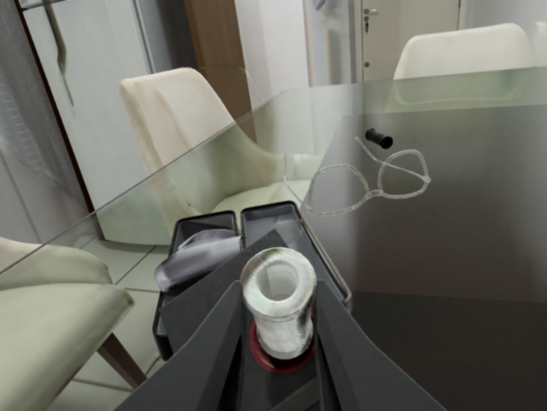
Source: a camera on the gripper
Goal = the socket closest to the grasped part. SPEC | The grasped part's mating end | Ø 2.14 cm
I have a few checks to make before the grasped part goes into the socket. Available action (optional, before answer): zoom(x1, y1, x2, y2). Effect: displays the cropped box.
zoom(170, 181, 400, 411)
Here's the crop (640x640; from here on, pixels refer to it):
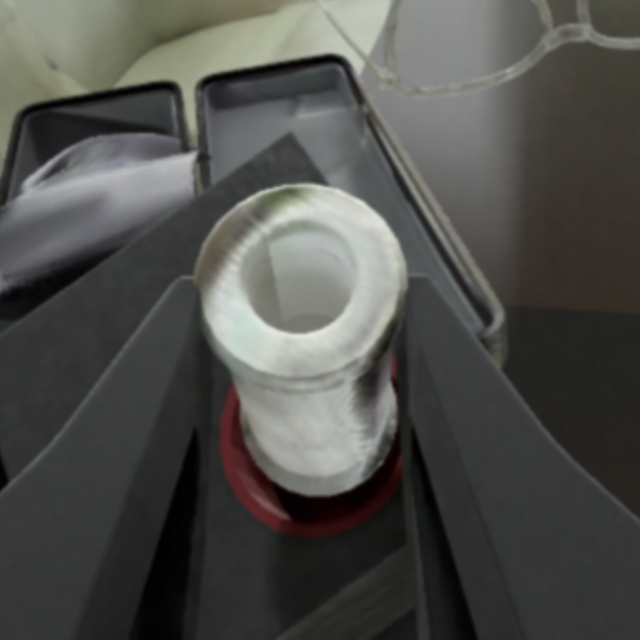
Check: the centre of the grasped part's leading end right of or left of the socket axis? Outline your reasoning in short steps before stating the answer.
Leading end at (319, 415), socket at (315, 424)
Gap along the axis ≈ 9.2 mm
Pushed straight in, it lands at (338, 432)
Its miss has a component of 22.3 px right
Scale that way ≈ 6.51 px/mm
Offset = 22.3 / 6.51 = 3.4 mm
Answer: right
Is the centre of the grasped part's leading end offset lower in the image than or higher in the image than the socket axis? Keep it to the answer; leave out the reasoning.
lower
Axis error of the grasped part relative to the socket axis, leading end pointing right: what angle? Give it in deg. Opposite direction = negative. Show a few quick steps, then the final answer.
Leading end at (319, 415)
30 mm back along its center line: (305, 344)
If it were straight, that would be at (241, 344)
The difference has a component of 62.2 px right
At about 8.18 px/mm, that's 62.2 / 8.18 = 7.6 mm
Its back end leans asin(7.6 / 30) = 15° that way, so its leading end points left
Answer: -15
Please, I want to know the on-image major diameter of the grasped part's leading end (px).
159 px
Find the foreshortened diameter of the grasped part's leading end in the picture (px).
154 px
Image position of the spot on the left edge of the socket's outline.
(230, 432)
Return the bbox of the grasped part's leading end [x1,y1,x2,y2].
[242, 339, 396, 497]
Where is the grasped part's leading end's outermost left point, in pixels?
(242, 417)
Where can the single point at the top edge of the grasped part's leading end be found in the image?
(317, 339)
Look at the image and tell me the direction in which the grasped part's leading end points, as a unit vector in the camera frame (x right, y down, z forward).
[0.08, 0.55, 0.83]
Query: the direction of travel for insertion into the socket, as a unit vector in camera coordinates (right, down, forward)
[0.33, 0.54, 0.78]
